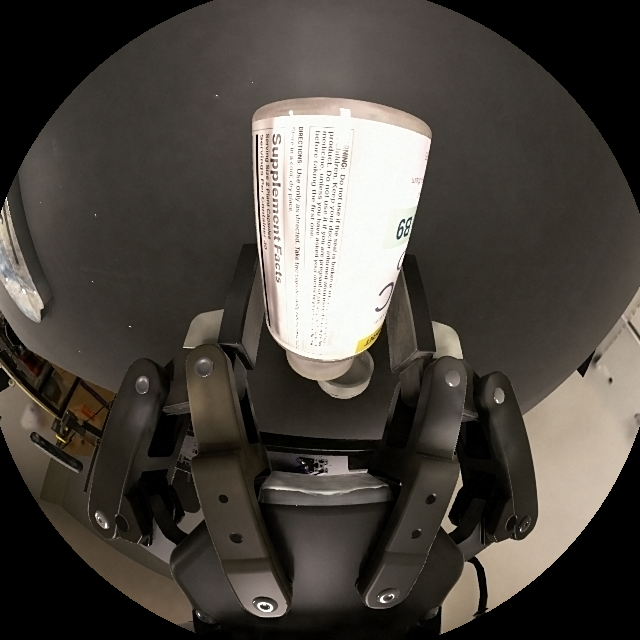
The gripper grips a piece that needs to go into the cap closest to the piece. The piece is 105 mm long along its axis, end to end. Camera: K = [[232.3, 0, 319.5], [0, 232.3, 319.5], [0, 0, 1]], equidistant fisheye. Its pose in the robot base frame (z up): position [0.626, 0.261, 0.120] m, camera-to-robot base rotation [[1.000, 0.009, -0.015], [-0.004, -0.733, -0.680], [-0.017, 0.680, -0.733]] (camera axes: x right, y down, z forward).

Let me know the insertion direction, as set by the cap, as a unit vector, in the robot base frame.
[0.00, -1.00, 0.00]
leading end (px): x=320, y=351

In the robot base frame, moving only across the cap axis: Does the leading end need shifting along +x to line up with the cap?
yes

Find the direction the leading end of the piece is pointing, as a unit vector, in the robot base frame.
[-0.06, -1.00, -0.02]
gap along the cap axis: 34.5 mm
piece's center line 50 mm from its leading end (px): x=328, y=266

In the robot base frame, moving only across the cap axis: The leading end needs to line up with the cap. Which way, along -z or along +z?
-z
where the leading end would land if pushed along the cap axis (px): x=320, y=385

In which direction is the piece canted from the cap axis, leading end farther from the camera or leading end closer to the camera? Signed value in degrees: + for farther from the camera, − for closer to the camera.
1
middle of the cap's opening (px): x=344, y=362

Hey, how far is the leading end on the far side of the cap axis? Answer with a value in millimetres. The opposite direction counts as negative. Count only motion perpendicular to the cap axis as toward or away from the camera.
-19.6

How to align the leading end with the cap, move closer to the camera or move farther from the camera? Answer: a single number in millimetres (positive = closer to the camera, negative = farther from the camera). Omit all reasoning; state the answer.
-19.6

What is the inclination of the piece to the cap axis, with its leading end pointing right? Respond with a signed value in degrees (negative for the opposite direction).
-4

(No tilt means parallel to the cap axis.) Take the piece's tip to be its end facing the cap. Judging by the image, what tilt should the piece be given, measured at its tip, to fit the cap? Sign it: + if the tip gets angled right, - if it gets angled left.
4°

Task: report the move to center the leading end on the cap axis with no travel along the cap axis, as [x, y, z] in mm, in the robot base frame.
[16.3, 0.0, -18.4]
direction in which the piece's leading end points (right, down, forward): [-0.06, 0.72, 0.69]
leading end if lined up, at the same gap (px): x=349, y=326
